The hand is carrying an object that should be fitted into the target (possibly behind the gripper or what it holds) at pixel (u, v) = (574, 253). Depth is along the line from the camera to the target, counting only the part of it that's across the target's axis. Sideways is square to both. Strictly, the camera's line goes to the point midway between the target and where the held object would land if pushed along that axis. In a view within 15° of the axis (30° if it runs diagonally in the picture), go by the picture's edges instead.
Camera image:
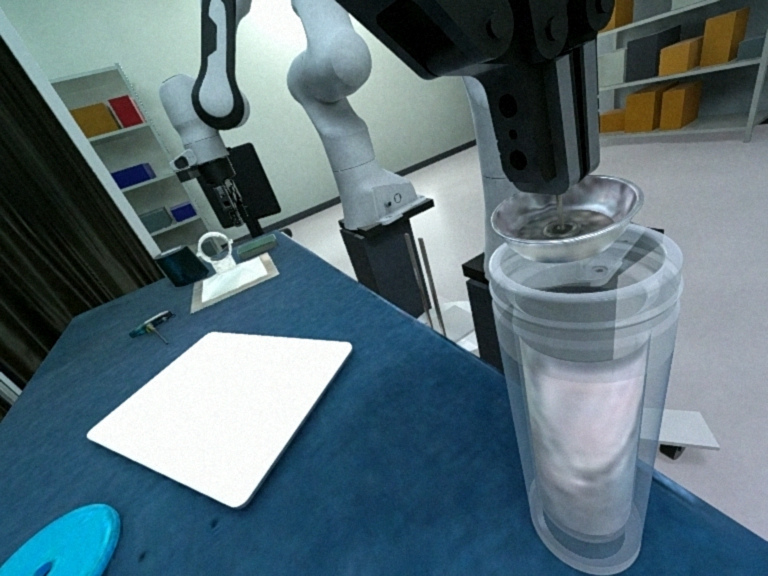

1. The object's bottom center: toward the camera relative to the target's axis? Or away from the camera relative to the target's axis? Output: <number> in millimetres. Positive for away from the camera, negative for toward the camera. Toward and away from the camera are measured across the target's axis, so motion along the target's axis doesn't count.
1.2
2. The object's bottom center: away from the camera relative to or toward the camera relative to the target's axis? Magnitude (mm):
Away, 1.2 mm
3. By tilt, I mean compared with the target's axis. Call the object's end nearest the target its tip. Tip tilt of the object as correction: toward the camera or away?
As correction, the tip should be tilted 6.6° toward the camera.
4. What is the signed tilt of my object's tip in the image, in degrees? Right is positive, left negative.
2.8°
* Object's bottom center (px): (563, 241)
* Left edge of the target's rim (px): (499, 257)
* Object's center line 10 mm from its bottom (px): (560, 217)
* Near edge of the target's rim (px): (575, 292)
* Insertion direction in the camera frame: [0.27, 0.84, 0.47]
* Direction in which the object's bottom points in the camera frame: [0.36, 0.77, 0.53]
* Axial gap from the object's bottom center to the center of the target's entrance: 4.8 mm
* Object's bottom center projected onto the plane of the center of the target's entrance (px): (563, 252)
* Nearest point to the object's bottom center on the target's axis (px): (573, 241)
